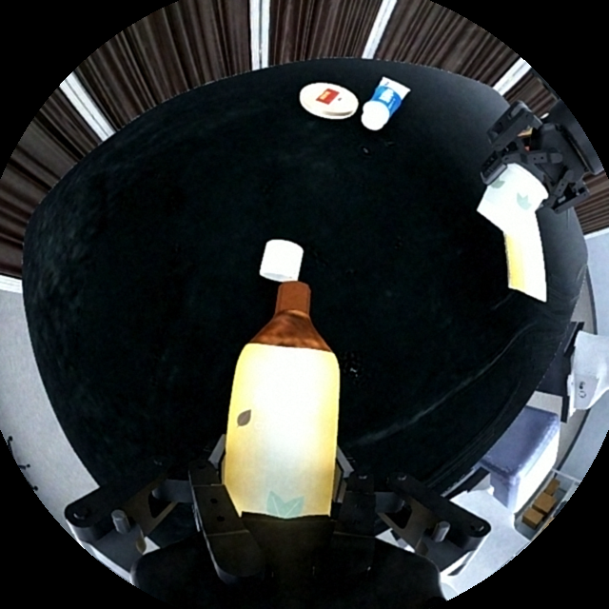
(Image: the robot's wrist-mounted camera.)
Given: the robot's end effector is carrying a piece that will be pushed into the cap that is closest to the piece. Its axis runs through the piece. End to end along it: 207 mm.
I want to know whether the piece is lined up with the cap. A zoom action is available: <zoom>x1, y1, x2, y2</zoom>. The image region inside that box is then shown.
<zoom>190, 230, 370, 410</zoom>
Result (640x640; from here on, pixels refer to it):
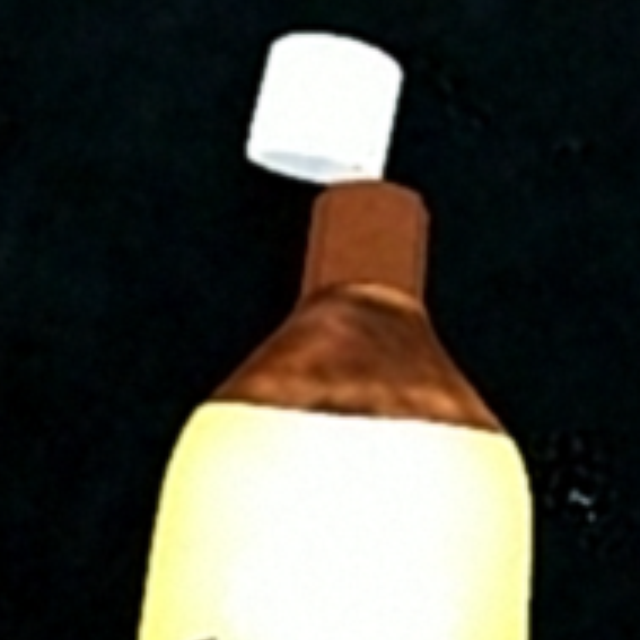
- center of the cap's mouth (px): (312, 168)
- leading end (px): (371, 207)
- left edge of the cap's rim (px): (255, 156)
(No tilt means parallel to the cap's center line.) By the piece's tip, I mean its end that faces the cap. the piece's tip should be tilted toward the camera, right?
yes
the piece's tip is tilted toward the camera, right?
no
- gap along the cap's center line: 7 mm
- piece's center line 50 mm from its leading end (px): (347, 450)
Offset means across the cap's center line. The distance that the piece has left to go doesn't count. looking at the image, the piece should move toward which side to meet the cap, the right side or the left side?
the left side
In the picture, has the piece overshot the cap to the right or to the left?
It has overshot to the right.
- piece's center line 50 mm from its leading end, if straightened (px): (324, 450)
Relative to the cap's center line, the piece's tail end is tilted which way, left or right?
right
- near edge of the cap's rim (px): (312, 155)
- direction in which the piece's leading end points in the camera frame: [0.07, -0.90, 0.43]
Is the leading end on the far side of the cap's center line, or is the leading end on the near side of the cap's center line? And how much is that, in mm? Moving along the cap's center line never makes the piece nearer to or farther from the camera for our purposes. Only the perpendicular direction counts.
Unclear from this view: probably between 14 mm to the near side and 1 mm to the far side. I'd look again from closer, or from another side.
